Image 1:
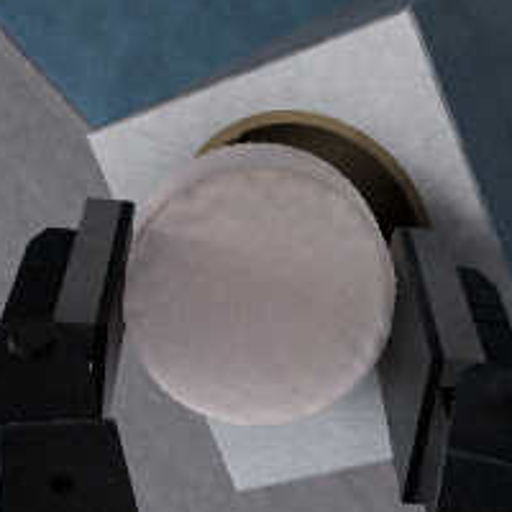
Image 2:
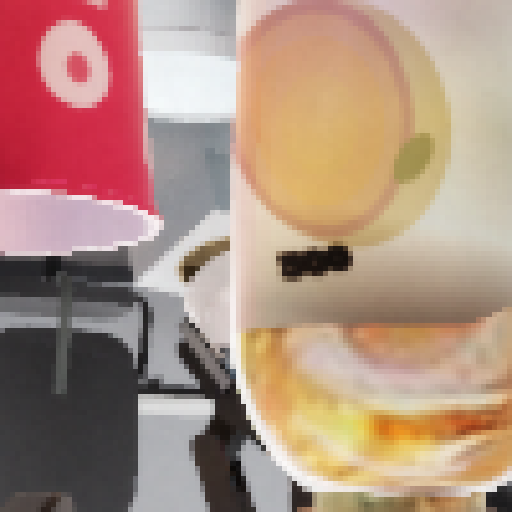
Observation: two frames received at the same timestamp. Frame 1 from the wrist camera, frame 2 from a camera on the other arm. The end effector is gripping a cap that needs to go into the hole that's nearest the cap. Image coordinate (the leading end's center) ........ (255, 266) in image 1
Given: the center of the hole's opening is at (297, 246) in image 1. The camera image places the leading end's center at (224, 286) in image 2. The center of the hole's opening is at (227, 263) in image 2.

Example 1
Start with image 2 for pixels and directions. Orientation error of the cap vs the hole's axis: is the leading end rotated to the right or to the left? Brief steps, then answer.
Leading end at (224, 286)
10 mm back along its center line: (236, 300)
If it were straight, that would be at (229, 306)
The difference has a component of 8.2 px to the right
At about 2.4 px/mm, that's 8.2 / 2.4 = 3.4 mm
Its rear end leans asin(3.4 / 10) = 20° that way, so its leading end points to the left
Answer: left
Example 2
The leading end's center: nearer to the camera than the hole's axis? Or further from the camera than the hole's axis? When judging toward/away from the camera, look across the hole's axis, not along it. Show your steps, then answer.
Image 2: leading end at (224, 286), hole at (227, 263)
Image 1: leading end at (255, 266), hole at (297, 246)
Let g be the gap along the axis, d the offset away from image 2's camera, and s the offset to the right in image 2
s ≈ -3.0 mm
In image 2 it looks 8.9 mm out along the axis: 0.86 g + 0.52 d = 8.9
In image 1 it looks 6.6 mm out along the axis: 0.45 g + 0.84 d - 0.31 s = 6.6
Solving: g = 9.3 mm, d = 1.8 mm
Answer: further
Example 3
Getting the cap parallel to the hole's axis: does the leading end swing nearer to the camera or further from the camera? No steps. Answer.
nearer
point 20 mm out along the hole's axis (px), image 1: (251, 288)
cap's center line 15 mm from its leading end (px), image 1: (258, 298)
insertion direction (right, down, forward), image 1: [0.38, -0.29, 0.88]
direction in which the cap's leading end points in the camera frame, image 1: [-0.01, -0.27, 0.96]
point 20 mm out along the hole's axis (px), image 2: (236, 304)
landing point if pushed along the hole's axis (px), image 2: (220, 267)
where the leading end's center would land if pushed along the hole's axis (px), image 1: (276, 247)
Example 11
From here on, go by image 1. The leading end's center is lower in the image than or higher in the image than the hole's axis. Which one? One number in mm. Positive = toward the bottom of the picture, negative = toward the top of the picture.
0.6
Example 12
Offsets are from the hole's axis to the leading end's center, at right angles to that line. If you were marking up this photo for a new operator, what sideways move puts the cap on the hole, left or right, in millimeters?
Right, 3.5 mm
